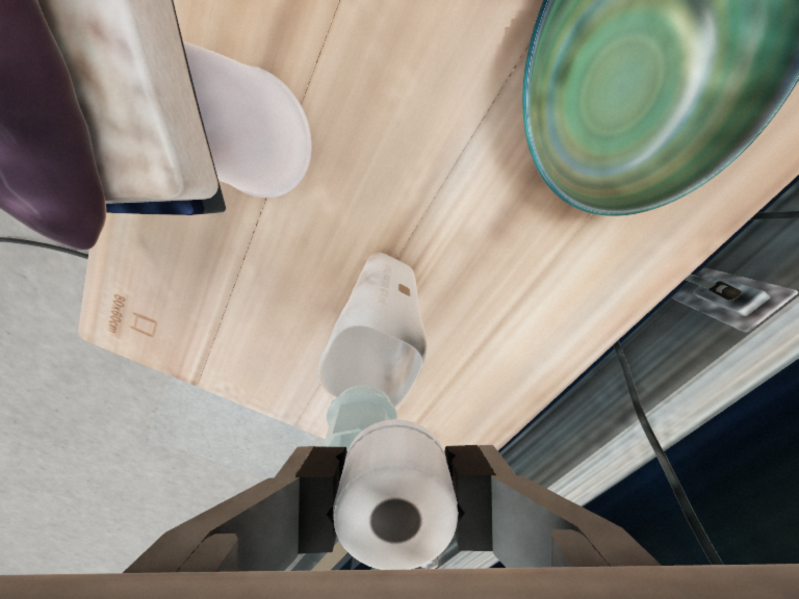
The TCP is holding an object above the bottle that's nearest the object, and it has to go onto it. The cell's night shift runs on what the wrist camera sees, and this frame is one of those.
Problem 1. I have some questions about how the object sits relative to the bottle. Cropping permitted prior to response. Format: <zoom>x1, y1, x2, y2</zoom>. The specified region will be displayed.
<zoom>250, 299, 550, 599</zoom>
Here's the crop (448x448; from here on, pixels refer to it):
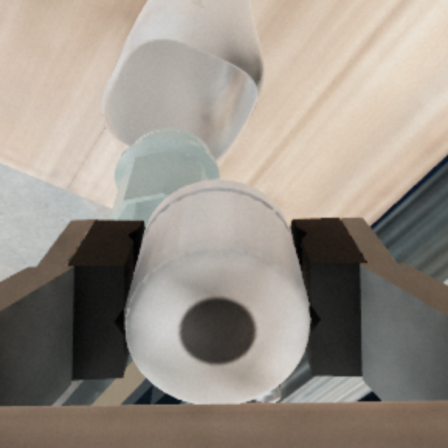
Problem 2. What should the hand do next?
Tilt the object's tail end 14° away from the camera, pivoting on its leading end. Move the object 13.9 mm left and 13.9 mm away from the camera. Then push it straight on.
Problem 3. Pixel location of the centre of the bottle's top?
[159, 230]
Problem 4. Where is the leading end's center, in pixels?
[217, 246]
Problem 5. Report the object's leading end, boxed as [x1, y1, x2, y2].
[143, 178, 292, 311]
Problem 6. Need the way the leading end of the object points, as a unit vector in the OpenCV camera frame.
[-0.01, -0.15, 0.99]
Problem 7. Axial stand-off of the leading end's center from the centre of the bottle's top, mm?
12.6 mm
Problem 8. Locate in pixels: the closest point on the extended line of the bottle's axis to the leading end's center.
[150, 284]
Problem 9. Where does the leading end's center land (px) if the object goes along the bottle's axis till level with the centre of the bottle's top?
[218, 195]
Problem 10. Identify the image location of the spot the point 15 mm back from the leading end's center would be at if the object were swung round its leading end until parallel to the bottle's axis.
[216, 332]
